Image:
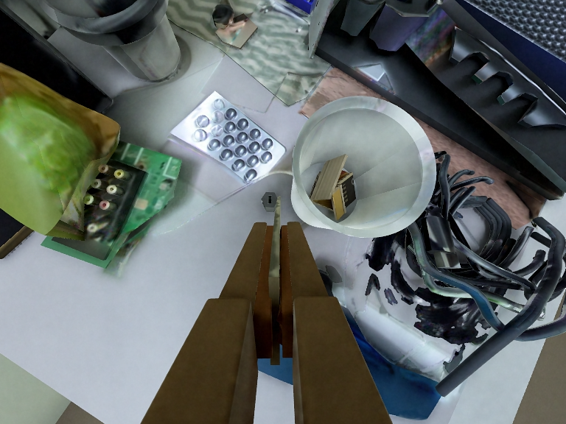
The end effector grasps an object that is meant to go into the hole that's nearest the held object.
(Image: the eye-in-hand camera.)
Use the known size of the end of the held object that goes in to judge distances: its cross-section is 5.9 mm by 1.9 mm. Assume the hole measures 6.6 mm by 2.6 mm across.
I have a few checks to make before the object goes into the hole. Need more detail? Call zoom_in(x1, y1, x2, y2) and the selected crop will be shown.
zoom_in(240, 160, 340, 260)
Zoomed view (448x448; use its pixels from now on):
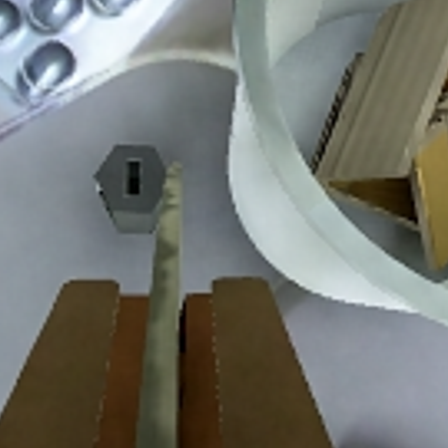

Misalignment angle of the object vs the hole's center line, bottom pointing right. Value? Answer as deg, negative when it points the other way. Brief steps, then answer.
Bottom at (175, 166)
50 mm back along its center line: (171, 259)
If it were straight, that would be at (190, 76)
The difference has a component of 17.1 px left
At about 9.34 px/mm, that's 17.1 / 9.34 = 1.8 mm
Its top leans asin(1.8 / 50) = 2° that way, so its bottom points right
Answer: 2

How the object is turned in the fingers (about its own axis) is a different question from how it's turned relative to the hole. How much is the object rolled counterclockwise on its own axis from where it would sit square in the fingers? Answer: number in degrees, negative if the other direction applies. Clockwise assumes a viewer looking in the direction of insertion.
0

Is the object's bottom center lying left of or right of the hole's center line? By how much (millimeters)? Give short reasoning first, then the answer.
Bottom at (175, 166), hole at (133, 178)
Gap along the axis ≈ 21.5 mm
Pushed straight in, it lands at (172, 187)
Its miss has a component of 39.2 px right
Scale that way ≈ 5.24 px/mm
Offset = 39.2 / 5.24 = 7.5 mm
Answer: 7.5 mm right

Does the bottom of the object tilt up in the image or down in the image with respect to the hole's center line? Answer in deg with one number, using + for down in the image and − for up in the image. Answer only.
-23

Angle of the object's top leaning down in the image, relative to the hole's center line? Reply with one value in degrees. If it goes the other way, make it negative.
23

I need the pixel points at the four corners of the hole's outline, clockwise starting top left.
(127, 160), (140, 161), (139, 195), (125, 194)

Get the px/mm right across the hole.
5.2

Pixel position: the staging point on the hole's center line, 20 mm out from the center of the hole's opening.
(130, 157)

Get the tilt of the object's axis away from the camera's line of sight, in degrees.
12

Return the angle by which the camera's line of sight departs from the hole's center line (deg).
10

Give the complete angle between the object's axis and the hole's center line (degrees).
23
